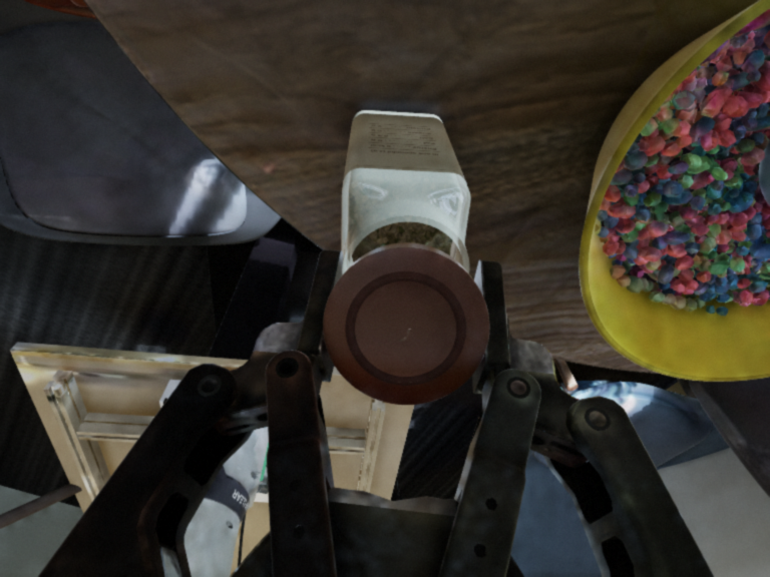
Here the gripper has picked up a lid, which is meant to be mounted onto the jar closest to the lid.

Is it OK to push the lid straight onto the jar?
No. Tilt the lid's rear end 2.2 degrees right and 23.2 degrees farther from the camera, pivoting on its leading end. Move the lid 1 mm right and 8 mm closer to the camera. Then guide it straight on.
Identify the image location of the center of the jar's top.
(405, 273)
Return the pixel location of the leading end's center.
(406, 317)
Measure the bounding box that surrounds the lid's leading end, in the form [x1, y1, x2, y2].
[330, 242, 482, 386]
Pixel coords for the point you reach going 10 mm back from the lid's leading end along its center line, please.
(405, 327)
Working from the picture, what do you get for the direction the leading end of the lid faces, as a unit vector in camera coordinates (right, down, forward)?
[0.06, -0.22, 0.97]
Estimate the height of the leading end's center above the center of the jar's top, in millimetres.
11
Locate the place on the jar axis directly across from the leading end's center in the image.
(407, 295)
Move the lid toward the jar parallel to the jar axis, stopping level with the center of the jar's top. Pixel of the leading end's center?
(404, 294)
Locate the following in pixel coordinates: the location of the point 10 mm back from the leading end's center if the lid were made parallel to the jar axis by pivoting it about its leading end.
(407, 340)
